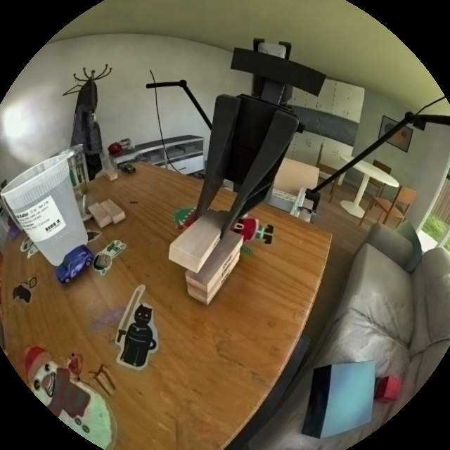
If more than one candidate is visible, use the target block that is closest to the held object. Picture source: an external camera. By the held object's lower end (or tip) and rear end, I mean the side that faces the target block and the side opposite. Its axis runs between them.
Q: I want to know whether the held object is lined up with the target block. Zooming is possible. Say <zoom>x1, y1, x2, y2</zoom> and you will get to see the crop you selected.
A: <zoom>110, 200, 250, 340</zoom>
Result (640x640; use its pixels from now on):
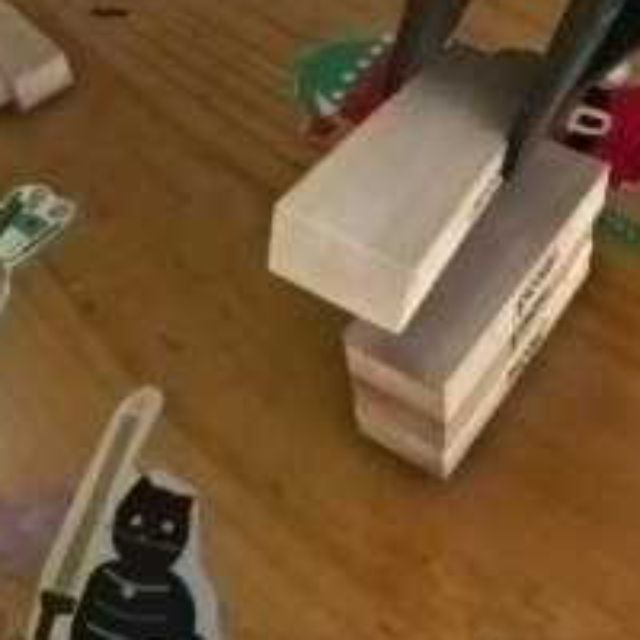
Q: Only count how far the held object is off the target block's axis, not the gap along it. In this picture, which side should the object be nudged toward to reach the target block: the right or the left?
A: It should be nudged toward the right.
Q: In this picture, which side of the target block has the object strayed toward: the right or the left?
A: It has strayed toward the left.
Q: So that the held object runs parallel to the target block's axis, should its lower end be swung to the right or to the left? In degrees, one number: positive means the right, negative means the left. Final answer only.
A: 14.1
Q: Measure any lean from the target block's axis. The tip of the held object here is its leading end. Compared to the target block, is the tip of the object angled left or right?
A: Left.
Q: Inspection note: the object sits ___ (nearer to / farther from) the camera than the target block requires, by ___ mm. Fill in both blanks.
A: Nearer to, 6.0 mm
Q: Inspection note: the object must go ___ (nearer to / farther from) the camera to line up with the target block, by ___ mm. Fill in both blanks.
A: Farther from, 6.0 mm
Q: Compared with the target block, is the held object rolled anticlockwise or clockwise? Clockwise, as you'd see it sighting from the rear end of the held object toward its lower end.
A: anticlockwise
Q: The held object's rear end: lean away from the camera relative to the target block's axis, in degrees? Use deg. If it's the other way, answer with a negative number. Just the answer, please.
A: 6.6
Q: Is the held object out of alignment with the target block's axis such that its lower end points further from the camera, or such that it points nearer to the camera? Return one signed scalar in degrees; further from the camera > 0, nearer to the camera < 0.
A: -6.6
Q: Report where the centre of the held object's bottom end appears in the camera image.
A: (422, 189)
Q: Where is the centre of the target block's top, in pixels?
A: (490, 239)
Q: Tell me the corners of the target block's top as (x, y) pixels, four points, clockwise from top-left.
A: (523, 126), (613, 162), (445, 391), (337, 332)
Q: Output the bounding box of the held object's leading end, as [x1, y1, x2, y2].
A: [264, 90, 534, 338]
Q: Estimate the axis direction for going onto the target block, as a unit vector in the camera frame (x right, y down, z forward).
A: [-0.06, 0.78, 0.62]
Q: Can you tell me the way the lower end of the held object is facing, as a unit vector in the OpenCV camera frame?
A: [-0.29, 0.82, 0.49]
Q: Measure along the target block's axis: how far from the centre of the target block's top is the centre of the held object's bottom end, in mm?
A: 20.8 mm
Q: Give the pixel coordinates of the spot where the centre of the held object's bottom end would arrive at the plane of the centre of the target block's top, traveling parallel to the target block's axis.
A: (425, 259)
